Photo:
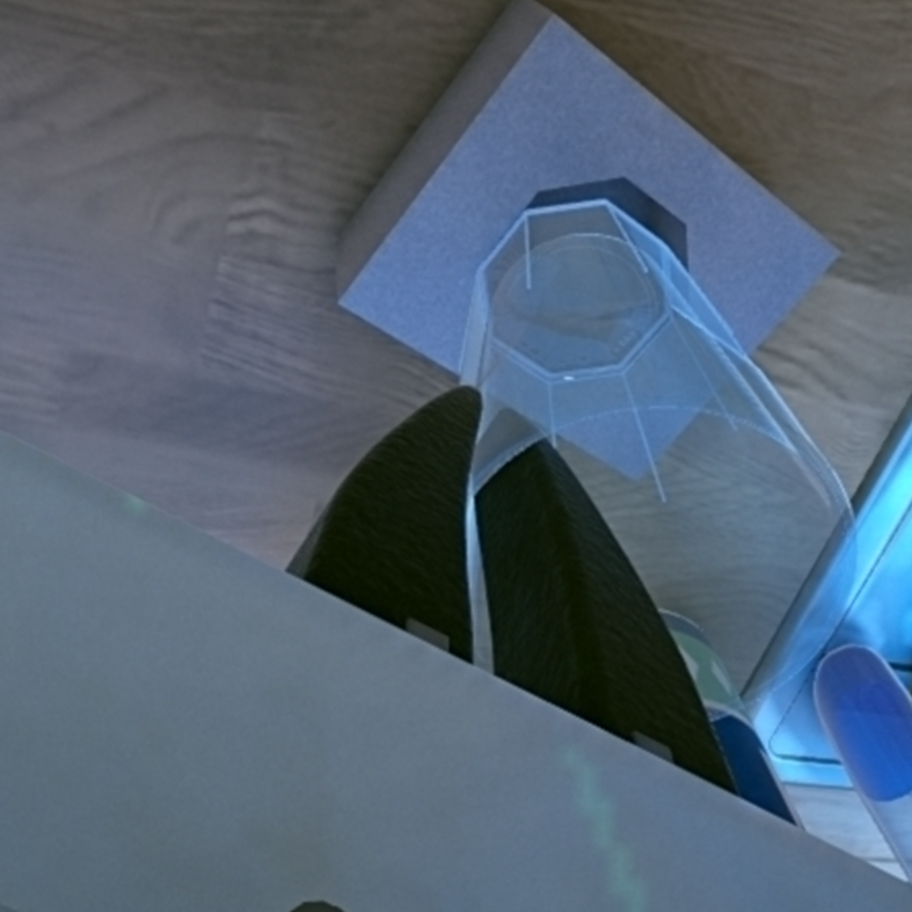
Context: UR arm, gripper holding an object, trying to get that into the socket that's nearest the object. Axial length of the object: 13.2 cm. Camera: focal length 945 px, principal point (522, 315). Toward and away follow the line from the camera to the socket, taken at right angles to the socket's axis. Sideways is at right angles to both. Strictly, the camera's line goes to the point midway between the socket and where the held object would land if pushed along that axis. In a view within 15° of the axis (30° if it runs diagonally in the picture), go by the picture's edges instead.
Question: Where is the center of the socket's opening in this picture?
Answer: (590, 281)
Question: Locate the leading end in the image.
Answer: (575, 291)
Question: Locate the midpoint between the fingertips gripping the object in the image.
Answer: (475, 428)
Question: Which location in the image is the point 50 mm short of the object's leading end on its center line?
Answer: (594, 369)
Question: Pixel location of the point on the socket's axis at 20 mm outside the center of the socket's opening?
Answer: (607, 307)
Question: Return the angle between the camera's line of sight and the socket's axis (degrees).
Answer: 28°
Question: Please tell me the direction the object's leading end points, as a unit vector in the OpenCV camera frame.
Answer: [-0.05, -0.43, 0.90]
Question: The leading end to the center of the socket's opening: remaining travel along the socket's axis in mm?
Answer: 4 mm
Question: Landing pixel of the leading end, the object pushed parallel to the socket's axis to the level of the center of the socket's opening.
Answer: (571, 285)
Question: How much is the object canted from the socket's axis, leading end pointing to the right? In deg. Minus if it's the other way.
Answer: 7
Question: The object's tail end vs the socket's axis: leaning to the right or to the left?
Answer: Left
